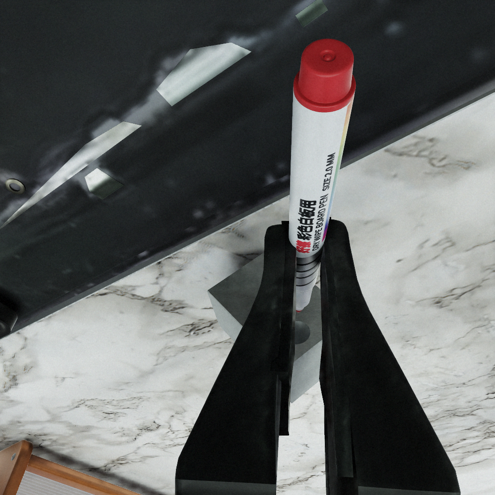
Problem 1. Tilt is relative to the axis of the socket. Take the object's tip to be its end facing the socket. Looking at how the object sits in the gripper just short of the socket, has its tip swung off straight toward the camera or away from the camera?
Its tip has swung 19.9° away from the camera.

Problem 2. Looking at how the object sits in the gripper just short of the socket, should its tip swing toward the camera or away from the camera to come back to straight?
Its tip should swing 19.9° toward the camera.

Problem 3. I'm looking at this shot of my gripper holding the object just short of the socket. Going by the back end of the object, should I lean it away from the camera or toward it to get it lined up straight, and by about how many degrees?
Away from the camera, 19.9°

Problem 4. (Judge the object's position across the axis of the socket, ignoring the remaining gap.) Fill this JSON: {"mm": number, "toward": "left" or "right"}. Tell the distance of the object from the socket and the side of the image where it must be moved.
{"mm": 2.3, "toward": "left"}

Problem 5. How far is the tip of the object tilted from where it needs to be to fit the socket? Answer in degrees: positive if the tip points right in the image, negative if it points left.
-4.6°

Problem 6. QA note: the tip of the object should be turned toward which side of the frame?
Right
